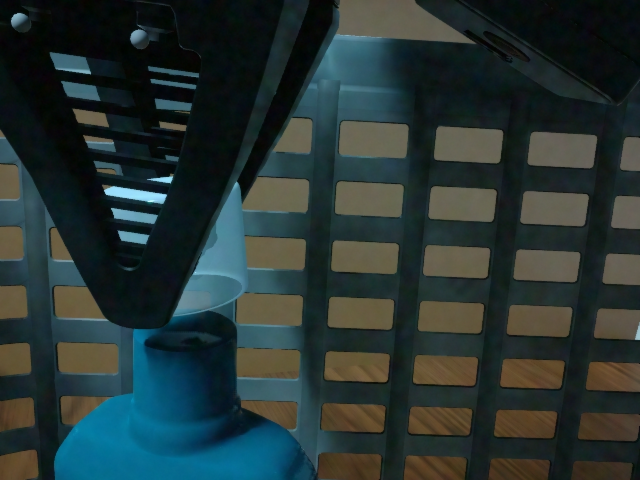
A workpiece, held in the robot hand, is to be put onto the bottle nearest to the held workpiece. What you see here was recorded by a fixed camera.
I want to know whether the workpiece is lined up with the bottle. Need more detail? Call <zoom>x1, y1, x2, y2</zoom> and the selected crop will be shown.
<zoom>80, 170, 300, 390</zoom>
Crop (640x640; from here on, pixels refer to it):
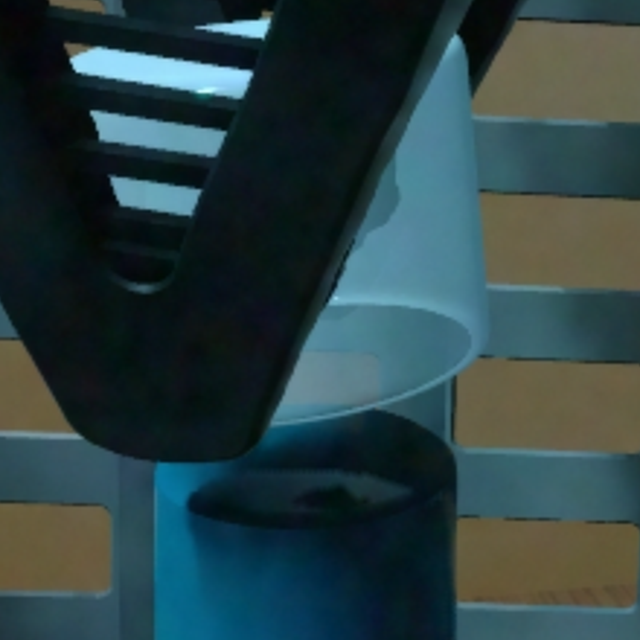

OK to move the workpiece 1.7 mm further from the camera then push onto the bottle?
No. Tilt the workpiece's rear end 6° to the right and 2° nearer to the camera, pivoting on its leading end. Then make that move, and guide it straight on.

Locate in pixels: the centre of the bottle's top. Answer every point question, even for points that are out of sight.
[307, 453]

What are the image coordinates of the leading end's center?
[296, 358]

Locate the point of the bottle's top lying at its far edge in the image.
[307, 397]

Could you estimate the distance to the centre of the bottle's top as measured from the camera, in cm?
15.9 cm

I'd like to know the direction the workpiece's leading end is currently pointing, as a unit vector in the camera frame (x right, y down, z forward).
[0.06, 0.97, 0.25]

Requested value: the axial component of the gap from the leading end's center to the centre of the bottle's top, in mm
9.5

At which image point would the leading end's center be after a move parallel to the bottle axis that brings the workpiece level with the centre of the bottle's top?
[297, 461]
